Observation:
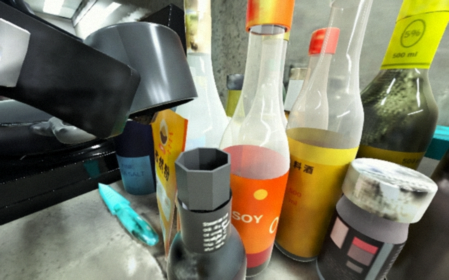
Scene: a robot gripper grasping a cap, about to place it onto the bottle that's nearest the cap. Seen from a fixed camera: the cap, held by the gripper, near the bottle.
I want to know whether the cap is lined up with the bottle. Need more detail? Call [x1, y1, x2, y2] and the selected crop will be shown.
[60, 20, 320, 280]
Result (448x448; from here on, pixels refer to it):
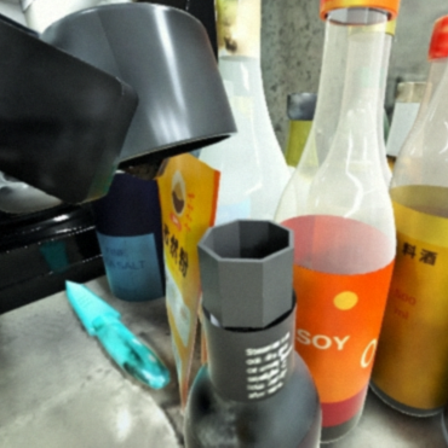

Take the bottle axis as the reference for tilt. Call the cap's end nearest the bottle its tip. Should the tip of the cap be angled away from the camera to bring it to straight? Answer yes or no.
yes

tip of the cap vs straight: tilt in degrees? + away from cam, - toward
-12°

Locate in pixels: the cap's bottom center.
[170, 153]

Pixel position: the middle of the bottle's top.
[248, 237]

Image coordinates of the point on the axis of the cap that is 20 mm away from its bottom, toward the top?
[137, 65]

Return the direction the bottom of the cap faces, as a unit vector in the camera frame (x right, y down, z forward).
[0.27, 0.94, 0.22]

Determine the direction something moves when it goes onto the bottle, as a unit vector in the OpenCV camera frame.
[-0.02, 0.94, 0.35]

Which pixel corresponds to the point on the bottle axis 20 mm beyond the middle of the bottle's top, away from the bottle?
[246, 169]

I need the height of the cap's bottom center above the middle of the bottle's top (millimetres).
24.9 mm

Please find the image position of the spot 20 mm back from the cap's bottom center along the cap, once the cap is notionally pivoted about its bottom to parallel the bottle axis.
[158, 59]

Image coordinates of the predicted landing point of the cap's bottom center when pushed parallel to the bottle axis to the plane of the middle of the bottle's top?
[182, 246]
